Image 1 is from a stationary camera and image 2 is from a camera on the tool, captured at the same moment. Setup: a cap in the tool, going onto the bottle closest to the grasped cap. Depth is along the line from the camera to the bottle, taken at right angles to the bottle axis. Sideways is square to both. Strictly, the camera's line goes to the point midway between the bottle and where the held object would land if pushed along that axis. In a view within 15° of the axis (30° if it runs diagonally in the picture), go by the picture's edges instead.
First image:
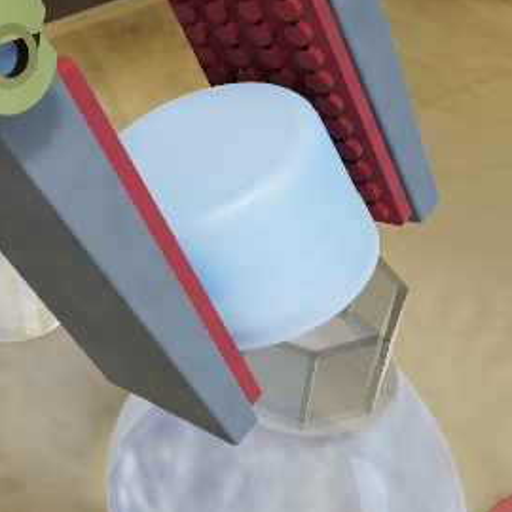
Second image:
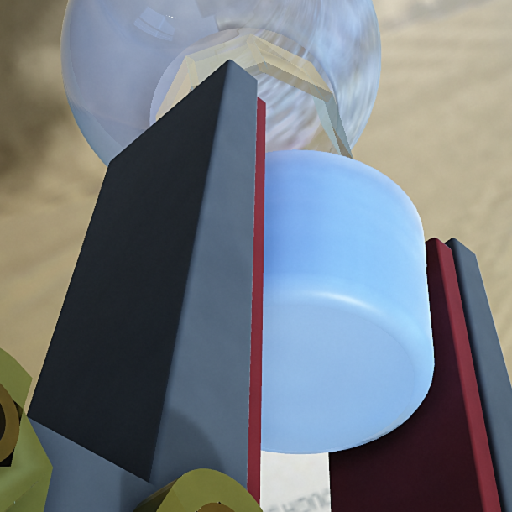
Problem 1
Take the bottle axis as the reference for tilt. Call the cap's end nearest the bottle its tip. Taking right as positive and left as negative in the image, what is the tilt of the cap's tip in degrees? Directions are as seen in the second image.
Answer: 15°
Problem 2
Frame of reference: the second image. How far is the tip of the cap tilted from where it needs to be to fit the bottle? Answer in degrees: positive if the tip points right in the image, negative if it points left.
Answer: +15°
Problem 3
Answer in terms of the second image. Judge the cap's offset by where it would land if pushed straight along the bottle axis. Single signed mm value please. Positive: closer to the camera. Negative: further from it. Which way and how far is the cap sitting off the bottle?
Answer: -9.0
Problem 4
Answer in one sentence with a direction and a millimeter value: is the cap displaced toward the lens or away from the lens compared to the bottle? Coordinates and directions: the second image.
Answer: It is displaced 9.0 mm away from the lens.
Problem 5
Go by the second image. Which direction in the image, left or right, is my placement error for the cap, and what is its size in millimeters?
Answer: Right, 1.5 mm
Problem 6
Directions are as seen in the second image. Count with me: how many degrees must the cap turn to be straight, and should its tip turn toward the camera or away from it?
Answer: 19 degrees, away from the camera.
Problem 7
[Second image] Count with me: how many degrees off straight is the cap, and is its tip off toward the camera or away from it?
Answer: 19 degrees, toward the camera.
